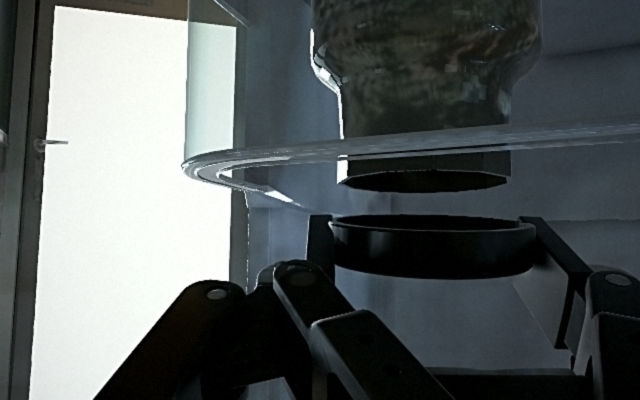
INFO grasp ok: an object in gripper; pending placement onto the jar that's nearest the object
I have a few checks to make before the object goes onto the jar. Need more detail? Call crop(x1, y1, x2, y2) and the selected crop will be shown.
crop(320, 40, 640, 360)
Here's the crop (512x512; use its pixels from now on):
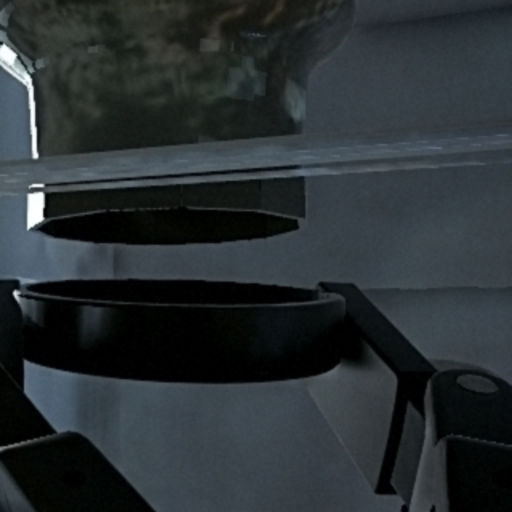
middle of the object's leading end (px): (172, 289)
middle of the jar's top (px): (165, 230)
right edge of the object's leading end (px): (342, 294)
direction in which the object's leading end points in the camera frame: [0.01, -1.00, -0.05]
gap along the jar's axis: 11.8 mm
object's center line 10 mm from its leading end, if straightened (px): (172, 345)
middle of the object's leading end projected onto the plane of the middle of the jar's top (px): (172, 225)

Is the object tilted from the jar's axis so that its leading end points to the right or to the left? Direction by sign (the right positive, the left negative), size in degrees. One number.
+1.0

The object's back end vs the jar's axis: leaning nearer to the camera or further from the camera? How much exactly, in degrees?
further, 8.5°

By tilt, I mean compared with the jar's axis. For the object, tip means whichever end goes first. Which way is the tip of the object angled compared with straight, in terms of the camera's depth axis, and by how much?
Toward the camera, 8.5°

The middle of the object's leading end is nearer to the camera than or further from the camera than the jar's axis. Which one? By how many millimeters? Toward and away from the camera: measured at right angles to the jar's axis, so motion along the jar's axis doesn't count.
Can't tell exactly from this view: somewhere between 9.0 mm nearer and 2.0 mm further. A closer look or another angle would help.
